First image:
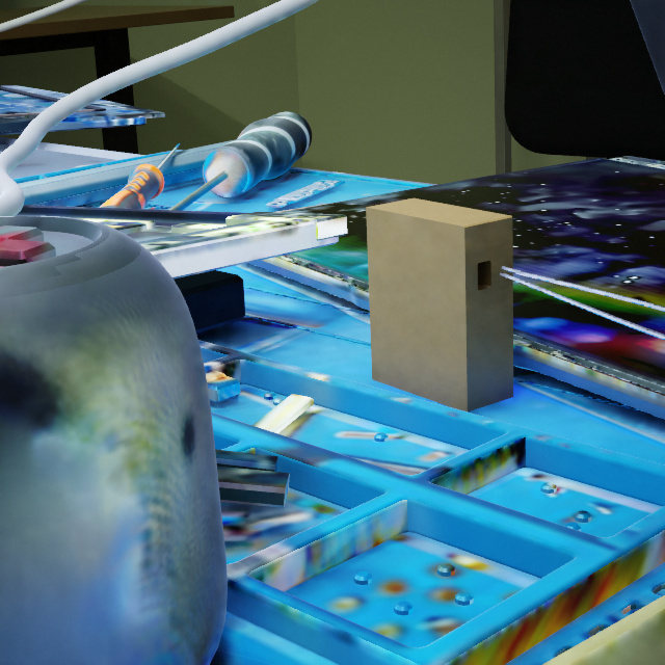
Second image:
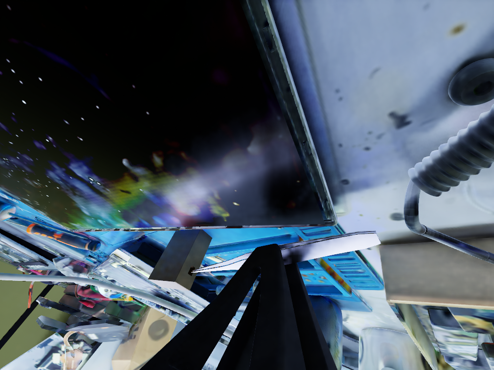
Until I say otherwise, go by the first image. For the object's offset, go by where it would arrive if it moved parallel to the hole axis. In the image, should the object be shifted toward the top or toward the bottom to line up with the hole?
Toward the bottom
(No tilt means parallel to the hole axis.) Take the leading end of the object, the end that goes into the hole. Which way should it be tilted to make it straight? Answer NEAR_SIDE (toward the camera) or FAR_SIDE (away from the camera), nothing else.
FAR_SIDE
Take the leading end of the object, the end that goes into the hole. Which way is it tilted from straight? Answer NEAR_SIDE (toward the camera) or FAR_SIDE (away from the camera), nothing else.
NEAR_SIDE
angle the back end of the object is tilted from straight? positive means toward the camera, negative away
-7°
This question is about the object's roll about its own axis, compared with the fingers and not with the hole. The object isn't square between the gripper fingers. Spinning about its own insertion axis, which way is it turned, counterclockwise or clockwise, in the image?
clockwise
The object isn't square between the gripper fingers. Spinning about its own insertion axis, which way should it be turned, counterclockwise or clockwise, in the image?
counterclockwise
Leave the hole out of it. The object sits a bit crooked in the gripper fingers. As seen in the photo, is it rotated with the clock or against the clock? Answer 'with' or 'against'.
with
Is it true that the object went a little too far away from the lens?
Yes
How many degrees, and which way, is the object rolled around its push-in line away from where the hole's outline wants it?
21° clockwise.
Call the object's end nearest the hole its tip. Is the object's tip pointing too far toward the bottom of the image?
No
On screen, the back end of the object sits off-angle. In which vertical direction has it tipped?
Down
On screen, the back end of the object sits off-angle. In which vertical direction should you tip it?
Up
